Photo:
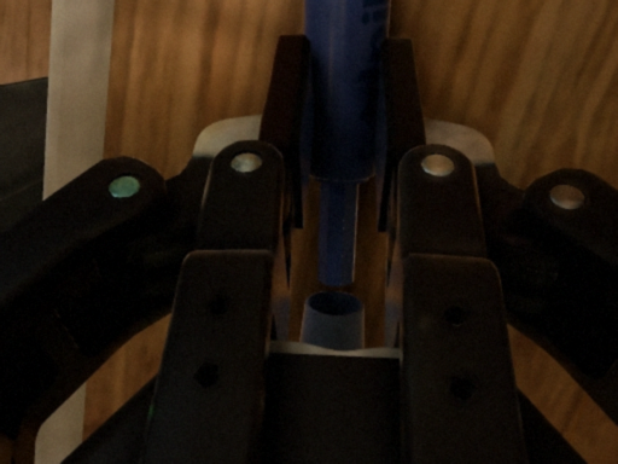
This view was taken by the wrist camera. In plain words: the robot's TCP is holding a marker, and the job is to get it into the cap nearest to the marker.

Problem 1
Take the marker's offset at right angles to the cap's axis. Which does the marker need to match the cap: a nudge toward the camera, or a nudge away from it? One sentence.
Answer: It needs a nudge away from the camera.
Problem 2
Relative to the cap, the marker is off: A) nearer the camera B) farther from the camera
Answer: A
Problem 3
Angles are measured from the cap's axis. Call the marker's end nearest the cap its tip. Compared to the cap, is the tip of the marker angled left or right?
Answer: Right.
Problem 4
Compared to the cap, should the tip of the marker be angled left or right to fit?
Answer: Left.
